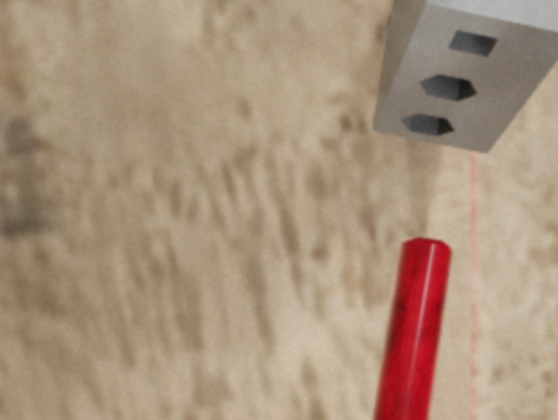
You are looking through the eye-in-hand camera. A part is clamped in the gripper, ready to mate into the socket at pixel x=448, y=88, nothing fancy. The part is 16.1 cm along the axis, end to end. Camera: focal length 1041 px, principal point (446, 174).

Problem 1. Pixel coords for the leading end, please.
(426, 241)
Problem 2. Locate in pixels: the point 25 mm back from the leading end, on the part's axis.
(405, 385)
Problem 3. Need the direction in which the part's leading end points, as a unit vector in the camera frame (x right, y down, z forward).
[0.14, -0.96, 0.24]
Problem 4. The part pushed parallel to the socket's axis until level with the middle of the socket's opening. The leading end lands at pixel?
(450, 67)
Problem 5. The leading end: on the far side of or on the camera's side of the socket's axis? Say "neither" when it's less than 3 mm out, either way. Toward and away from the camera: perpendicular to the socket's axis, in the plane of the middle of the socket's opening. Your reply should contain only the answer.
Camera's side
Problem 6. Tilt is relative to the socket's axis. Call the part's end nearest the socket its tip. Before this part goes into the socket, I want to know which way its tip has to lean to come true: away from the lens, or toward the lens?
Away from the lens
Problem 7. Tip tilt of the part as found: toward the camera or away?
As found, the tip is tilted 5.9° toward the camera.
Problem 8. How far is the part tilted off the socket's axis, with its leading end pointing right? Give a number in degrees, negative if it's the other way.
0.5
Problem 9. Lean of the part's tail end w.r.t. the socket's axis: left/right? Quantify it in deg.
Left, 0.5 degrees
